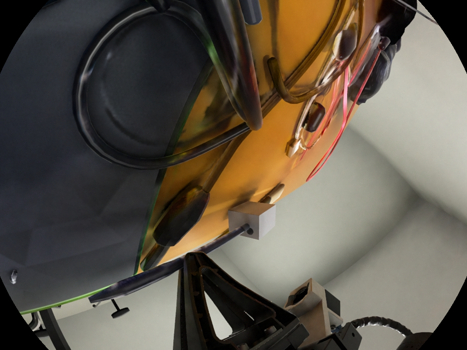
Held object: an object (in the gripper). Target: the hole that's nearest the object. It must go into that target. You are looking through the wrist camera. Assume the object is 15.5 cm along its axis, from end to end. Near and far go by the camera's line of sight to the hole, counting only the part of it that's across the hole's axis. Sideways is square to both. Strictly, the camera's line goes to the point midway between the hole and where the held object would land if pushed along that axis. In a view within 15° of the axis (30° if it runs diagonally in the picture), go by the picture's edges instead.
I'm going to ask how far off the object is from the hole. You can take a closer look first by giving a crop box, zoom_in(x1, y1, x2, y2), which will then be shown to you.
zoom_in(200, 180, 300, 280)
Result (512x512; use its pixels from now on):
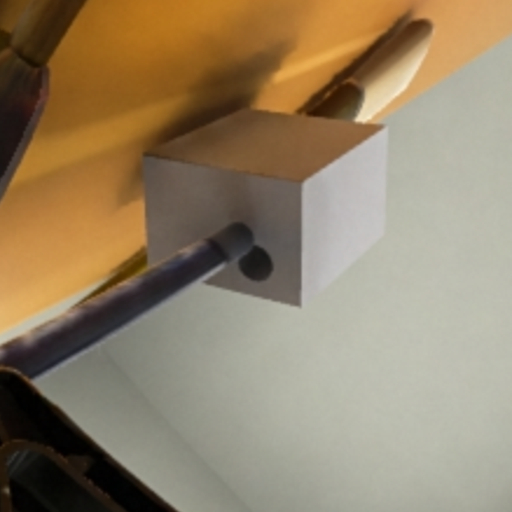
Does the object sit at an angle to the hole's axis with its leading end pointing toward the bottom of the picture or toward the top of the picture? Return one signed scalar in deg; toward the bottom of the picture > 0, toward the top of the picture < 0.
1
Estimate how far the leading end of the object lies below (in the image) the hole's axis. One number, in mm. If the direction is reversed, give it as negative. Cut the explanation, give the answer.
-6.2
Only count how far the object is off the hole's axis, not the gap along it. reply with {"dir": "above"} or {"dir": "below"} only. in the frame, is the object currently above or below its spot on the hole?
{"dir": "above"}
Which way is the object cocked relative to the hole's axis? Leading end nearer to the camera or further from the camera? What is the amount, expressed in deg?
Further, 7 degrees
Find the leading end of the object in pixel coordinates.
[238, 238]
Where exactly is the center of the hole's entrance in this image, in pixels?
[254, 263]
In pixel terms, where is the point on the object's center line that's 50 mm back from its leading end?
[97, 319]
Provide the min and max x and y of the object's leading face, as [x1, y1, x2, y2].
[223, 221, 254, 254]
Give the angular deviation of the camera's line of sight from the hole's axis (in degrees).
38 degrees
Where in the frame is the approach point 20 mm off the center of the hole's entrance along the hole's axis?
[201, 300]
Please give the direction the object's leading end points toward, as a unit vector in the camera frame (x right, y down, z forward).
[0.51, -0.02, 0.86]
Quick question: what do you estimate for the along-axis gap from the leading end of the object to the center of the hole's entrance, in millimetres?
2.3 mm
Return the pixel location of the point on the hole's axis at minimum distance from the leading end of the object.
[249, 267]
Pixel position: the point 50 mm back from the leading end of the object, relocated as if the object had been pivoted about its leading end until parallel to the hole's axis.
[79, 338]
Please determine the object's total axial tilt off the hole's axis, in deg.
7 degrees
